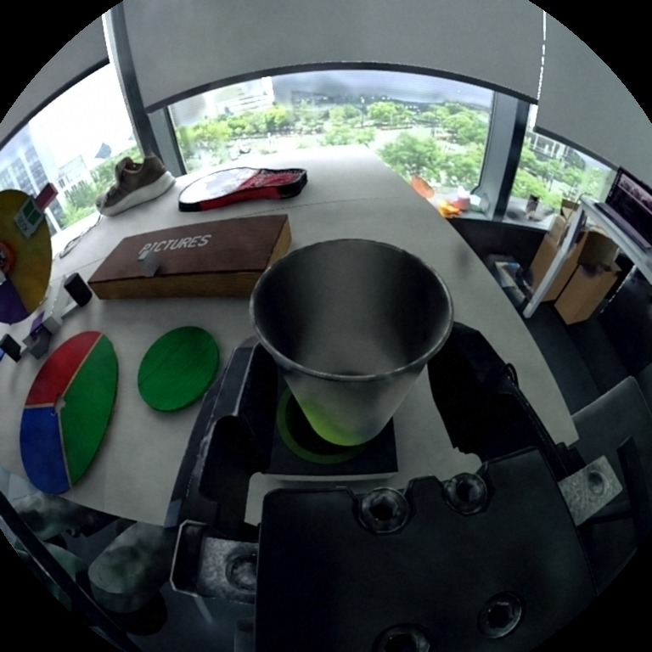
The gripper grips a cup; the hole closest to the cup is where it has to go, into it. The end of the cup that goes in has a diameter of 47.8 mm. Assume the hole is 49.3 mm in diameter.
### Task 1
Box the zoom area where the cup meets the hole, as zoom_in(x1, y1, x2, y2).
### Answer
zoom_in(250, 240, 530, 520)
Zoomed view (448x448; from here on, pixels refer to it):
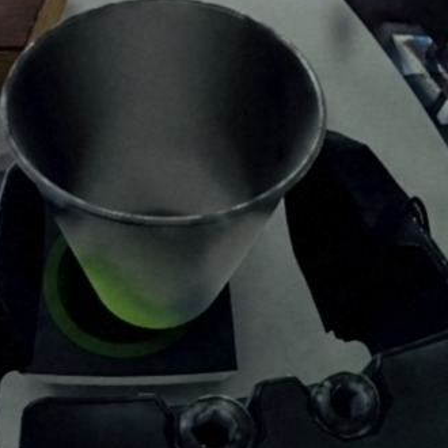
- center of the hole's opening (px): [125, 275]
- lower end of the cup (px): [157, 266]
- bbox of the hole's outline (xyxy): [56, 215, 194, 343]
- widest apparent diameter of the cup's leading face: 131 px
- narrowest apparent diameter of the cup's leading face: 118 px
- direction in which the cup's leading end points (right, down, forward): [0.05, 0.66, 0.75]
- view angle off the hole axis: 20 degrees
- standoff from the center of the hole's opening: 7.4 mm
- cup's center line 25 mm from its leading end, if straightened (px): [158, 236]
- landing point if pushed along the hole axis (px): [157, 274]
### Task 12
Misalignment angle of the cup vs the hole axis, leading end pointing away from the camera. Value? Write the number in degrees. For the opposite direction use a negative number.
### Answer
-3
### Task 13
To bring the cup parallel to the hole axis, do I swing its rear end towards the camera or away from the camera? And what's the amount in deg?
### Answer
3 degrees towards
